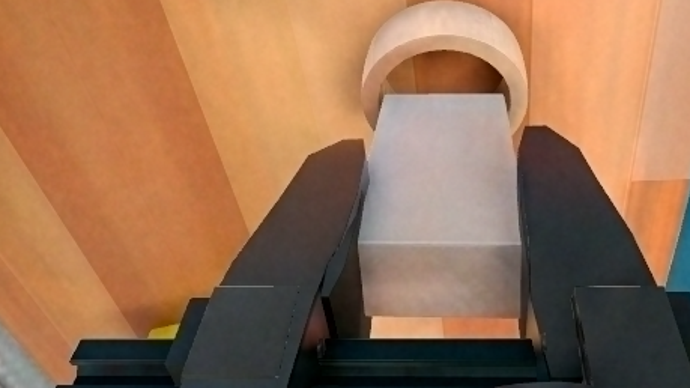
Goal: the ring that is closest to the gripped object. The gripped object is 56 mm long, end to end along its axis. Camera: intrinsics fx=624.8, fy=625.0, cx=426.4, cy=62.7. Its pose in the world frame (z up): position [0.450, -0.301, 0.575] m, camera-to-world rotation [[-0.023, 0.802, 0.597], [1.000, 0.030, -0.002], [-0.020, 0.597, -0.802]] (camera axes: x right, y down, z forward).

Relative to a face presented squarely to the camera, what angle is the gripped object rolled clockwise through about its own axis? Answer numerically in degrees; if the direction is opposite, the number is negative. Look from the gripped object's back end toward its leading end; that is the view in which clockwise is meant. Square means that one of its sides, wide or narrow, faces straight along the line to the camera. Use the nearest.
-2

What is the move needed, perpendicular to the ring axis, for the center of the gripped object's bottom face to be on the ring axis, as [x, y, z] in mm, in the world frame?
[-10.5, -0.4, 0.0]

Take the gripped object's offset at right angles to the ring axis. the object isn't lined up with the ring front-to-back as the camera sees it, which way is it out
back, away from the camera

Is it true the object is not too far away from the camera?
No

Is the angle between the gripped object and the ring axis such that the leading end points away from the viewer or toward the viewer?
Away

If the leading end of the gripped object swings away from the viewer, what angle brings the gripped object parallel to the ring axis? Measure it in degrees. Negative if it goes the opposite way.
-16

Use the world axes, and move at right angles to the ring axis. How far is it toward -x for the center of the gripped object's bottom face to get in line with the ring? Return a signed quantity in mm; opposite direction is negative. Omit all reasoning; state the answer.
11

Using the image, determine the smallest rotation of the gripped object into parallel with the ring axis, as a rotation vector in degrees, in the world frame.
[-2, 16, 0]

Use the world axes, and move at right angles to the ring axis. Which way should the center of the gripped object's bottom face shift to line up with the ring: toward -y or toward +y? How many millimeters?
0 mm

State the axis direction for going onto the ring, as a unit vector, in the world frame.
[0.00, 0.00, -1.00]

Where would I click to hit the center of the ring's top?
(444, 104)

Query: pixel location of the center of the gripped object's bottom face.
(444, 148)

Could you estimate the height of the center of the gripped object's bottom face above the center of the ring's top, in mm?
4 mm

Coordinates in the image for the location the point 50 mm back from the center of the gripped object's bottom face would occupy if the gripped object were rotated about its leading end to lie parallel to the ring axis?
(445, 346)

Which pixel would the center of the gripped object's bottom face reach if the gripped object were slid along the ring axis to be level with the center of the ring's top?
(444, 136)
